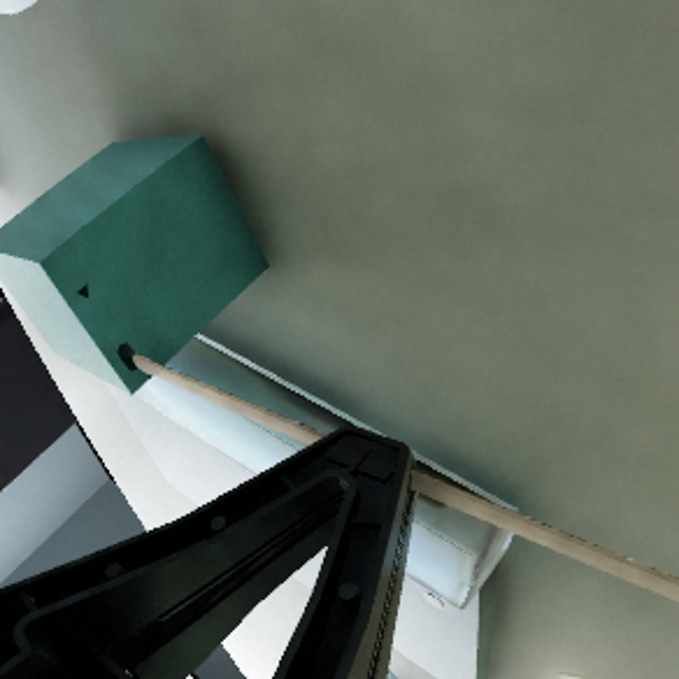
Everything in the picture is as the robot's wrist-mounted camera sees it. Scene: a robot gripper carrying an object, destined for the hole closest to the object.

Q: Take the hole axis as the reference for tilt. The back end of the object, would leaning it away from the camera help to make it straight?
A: No
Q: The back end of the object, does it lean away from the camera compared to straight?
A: Yes
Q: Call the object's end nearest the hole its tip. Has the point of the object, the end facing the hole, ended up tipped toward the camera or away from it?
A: Toward the camera
